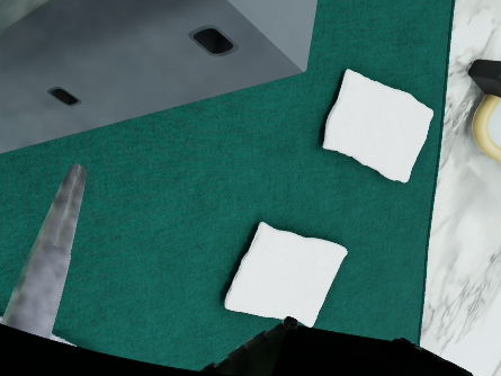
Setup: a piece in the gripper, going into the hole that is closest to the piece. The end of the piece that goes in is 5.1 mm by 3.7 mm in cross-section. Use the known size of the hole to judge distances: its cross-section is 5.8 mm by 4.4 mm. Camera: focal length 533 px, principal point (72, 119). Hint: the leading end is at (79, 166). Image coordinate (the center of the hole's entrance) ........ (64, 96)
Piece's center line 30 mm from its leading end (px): (31, 308)
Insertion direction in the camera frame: [0.31, -0.85, 0.42]
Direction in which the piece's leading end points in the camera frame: [0.25, -0.65, 0.71]
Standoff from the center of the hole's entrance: 16 mm
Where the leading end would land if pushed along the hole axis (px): (102, 97)

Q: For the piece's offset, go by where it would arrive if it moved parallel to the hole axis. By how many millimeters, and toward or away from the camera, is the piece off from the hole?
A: 6 mm toward the camera.

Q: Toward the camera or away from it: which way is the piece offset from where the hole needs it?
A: Toward

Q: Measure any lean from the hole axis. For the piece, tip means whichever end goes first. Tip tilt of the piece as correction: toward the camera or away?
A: As correction, the tip should be tilted 20.9° toward the camera.

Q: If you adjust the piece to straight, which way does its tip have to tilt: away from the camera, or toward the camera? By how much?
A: Toward the camera, 20.9 degrees

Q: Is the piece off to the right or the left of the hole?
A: It's off to the right.

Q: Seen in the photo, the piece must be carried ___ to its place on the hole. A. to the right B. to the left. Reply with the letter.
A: B

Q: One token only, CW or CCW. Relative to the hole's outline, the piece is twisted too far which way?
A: CCW

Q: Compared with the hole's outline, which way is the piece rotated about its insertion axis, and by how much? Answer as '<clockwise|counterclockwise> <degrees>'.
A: counterclockwise 15.9
